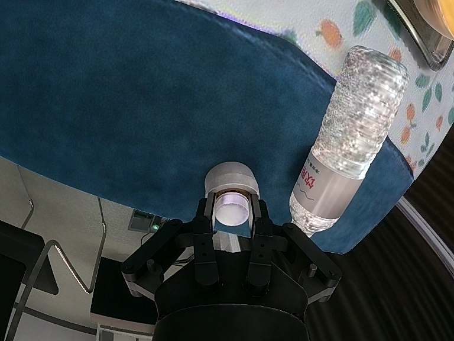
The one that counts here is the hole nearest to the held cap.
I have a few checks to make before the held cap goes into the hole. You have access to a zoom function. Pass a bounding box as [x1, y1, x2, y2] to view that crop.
[180, 150, 280, 250]
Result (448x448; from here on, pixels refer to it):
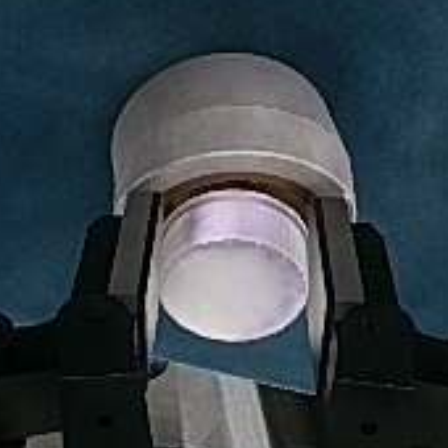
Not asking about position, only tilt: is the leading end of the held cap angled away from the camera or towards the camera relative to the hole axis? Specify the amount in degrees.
14.7° away
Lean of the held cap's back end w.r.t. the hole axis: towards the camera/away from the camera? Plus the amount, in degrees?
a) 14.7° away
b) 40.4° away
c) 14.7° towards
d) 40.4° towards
c
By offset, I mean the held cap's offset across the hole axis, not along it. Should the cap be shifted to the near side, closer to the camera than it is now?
No
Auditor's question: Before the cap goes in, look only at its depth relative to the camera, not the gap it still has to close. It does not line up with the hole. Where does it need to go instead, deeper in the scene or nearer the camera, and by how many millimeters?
Deeper in the scene, 1.7 mm
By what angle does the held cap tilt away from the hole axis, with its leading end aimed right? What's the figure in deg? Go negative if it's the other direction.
+2.6
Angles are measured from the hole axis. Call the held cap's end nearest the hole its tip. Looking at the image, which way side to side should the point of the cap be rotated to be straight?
Left
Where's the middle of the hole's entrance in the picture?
(235, 226)
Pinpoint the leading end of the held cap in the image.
(234, 246)
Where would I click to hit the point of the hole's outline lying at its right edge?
(313, 223)
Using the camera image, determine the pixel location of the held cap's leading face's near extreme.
(233, 188)
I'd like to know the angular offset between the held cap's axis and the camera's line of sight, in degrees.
43.5
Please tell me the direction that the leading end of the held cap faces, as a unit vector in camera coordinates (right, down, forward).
[0.04, -0.57, 0.82]
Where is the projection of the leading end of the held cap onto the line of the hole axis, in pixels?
(236, 250)
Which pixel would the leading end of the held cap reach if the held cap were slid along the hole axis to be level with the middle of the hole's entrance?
(233, 222)
